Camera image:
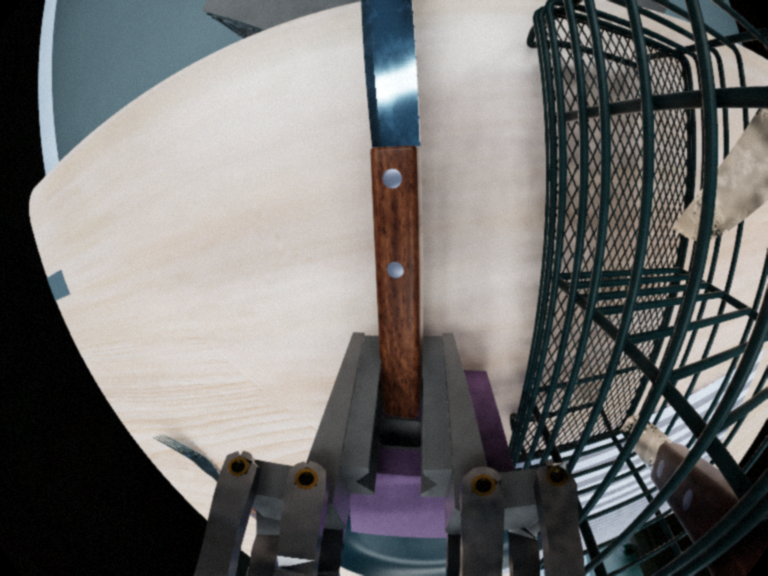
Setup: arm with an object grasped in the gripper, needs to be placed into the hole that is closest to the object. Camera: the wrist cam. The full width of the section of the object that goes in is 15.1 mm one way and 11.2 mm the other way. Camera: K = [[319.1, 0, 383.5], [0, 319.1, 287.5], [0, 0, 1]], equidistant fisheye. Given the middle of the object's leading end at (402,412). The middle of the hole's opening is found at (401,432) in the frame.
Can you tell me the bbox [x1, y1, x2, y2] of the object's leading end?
[384, 403, 419, 421]
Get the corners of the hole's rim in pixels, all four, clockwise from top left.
(380,418), (424,421), (425,448), (376,444)
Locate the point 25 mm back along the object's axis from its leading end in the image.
(401,363)
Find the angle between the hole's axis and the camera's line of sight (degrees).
42
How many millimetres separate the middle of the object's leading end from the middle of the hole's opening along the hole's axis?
1 mm
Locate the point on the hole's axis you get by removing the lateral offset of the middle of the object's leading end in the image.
(402,430)
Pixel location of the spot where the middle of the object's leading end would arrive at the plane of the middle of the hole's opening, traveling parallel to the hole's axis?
(402,413)
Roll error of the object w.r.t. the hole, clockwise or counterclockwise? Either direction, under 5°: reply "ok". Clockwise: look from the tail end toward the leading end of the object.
clockwise
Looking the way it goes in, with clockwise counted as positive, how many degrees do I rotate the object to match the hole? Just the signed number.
-11
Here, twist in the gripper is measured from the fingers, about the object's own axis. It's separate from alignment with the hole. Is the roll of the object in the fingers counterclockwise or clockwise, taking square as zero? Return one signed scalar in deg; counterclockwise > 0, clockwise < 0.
-11
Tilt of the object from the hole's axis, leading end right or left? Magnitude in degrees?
5° right
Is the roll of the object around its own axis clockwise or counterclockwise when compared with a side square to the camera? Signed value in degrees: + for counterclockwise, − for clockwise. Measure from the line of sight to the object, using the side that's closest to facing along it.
-14
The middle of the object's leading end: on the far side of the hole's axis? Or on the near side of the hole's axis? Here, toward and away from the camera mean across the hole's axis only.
far side
